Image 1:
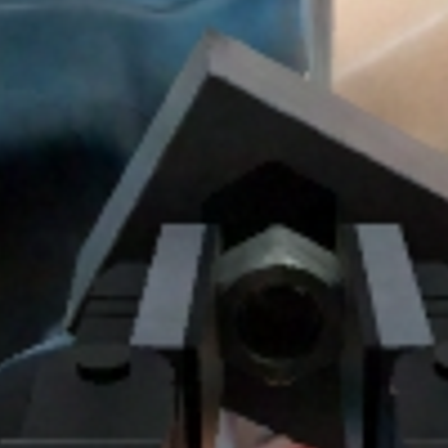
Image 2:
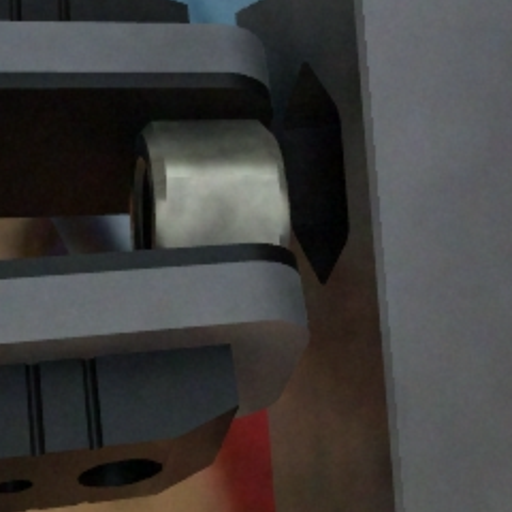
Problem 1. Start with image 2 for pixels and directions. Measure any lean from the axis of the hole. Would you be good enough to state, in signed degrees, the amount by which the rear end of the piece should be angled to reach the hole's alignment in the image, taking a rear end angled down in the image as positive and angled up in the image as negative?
+3.1°
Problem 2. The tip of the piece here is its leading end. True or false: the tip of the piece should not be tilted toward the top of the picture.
False
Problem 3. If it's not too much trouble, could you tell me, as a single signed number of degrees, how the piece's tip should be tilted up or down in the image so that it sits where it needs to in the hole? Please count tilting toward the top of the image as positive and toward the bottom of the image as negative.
+3.1°
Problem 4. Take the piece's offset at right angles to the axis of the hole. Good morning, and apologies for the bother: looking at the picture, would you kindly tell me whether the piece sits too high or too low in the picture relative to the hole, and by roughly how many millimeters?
Too low, by 3.1 mm
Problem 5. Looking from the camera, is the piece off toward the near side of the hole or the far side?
Far side
